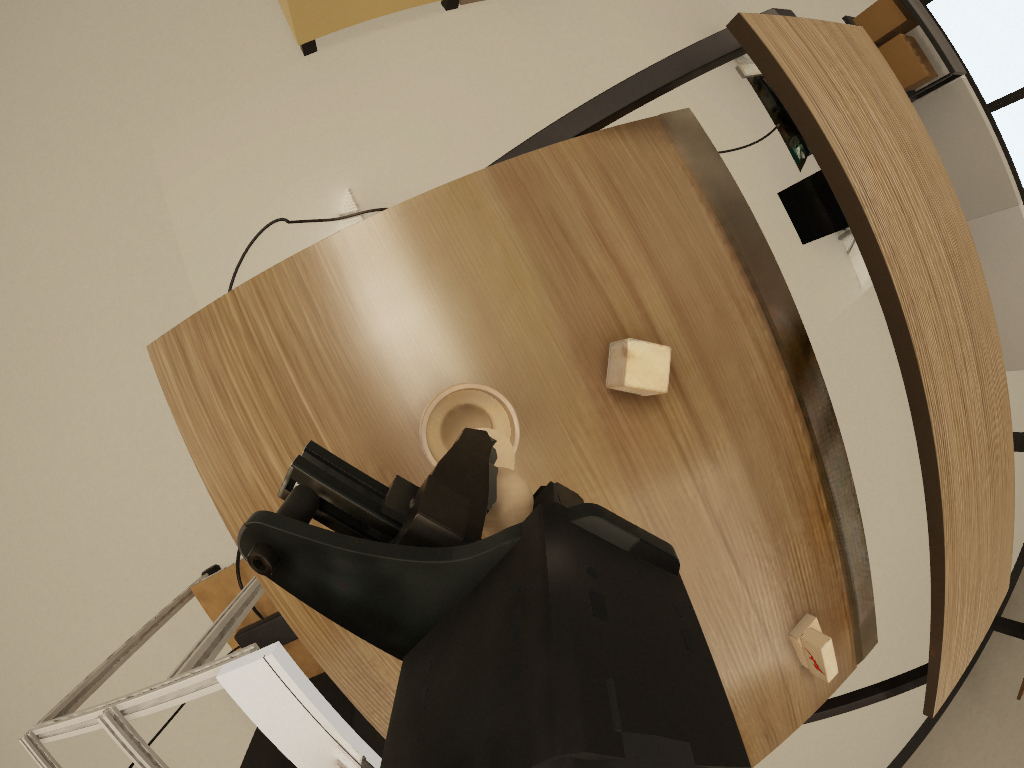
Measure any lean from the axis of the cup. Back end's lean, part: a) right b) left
b
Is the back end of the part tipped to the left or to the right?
left
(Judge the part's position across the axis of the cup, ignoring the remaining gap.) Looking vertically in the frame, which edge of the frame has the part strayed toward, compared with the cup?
The bottom edge
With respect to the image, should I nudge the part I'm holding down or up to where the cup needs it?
up
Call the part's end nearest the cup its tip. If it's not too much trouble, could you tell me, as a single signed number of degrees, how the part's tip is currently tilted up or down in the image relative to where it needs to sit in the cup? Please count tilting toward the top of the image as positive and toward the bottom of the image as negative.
+7.3°
